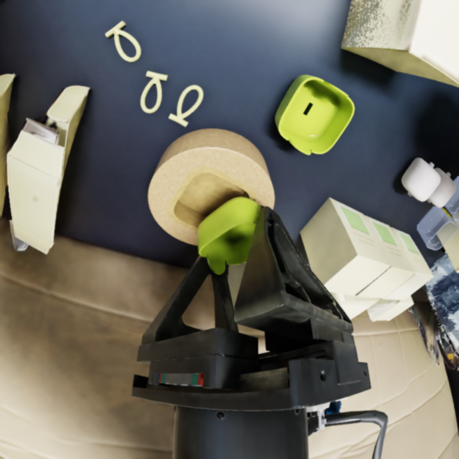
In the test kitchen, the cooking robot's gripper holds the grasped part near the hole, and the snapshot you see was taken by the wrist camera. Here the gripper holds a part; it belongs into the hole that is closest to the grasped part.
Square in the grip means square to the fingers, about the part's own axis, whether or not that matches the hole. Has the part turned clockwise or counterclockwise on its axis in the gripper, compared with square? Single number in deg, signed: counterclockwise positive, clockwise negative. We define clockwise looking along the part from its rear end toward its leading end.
-1.7

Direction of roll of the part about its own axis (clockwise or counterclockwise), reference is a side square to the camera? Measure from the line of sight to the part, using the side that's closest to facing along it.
counterclockwise

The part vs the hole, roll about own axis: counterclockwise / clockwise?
clockwise

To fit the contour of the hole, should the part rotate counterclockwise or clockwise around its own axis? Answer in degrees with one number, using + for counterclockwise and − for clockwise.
11.3

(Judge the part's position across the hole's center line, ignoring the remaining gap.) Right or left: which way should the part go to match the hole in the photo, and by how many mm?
Left, 16.4 mm

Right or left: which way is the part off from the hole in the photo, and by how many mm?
Right, 16.4 mm

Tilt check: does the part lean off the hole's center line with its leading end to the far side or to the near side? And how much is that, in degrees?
11.0 degrees to the near side

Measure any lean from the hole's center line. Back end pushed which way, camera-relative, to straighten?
Toward the camera.

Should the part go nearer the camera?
Yes

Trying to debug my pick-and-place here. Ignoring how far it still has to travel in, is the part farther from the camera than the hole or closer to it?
Farther

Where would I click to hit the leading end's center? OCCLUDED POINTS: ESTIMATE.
(235, 218)

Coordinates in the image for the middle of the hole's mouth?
(210, 206)

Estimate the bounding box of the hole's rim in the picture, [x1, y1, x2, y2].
[173, 172, 249, 233]

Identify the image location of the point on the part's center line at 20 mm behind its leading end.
(240, 244)

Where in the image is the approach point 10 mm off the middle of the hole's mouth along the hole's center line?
(210, 215)

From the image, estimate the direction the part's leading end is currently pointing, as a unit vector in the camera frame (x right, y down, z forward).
[-0.15, -0.82, 0.55]

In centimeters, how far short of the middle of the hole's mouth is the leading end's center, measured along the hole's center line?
1.14 cm

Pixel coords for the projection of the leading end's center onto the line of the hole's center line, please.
(210, 217)

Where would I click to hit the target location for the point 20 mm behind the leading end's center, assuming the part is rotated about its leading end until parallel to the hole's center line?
(236, 241)

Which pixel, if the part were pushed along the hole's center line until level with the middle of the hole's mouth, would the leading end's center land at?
(234, 207)
